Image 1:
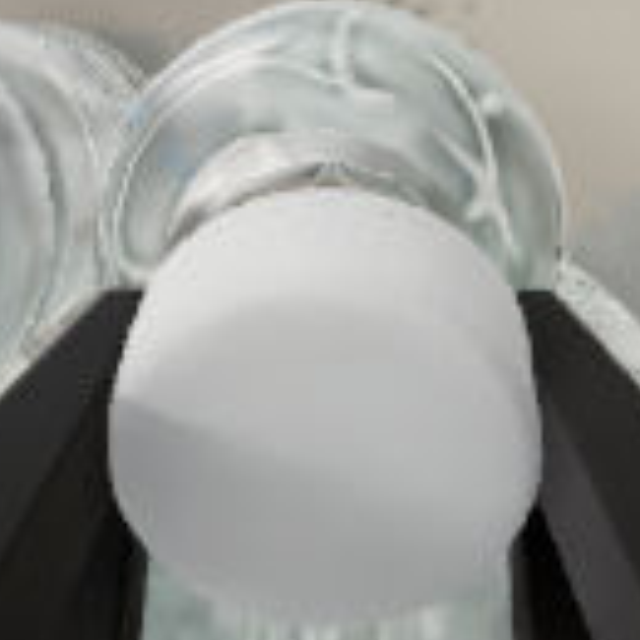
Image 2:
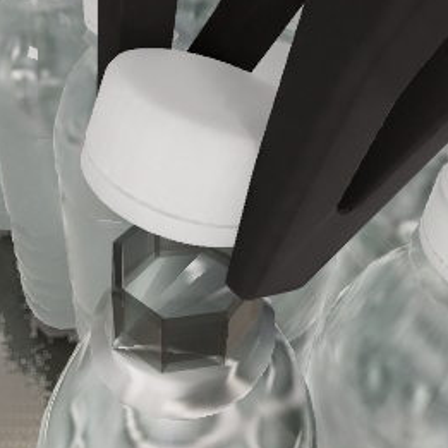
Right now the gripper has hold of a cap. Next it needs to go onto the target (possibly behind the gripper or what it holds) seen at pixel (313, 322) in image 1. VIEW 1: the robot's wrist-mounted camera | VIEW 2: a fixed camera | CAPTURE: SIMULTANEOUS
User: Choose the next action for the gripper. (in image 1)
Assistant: Tilt the cap's back end 20° toward the top of the picture, pivoting on its leading end. Shift the cap 1.8 mm to the left. Then slide it straight on.
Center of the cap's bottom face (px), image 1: (330, 362)
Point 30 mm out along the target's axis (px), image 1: (295, 406)
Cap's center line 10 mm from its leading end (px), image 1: (324, 439)
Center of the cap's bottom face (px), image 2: (185, 180)
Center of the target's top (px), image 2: (187, 258)
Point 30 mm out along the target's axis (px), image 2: (194, 89)
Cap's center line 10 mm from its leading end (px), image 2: (208, 117)
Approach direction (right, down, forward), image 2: [-0.09, 0.85, 0.53]
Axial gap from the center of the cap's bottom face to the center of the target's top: 13.9 mm
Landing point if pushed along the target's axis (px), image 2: (183, 249)
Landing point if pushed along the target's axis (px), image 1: (335, 328)
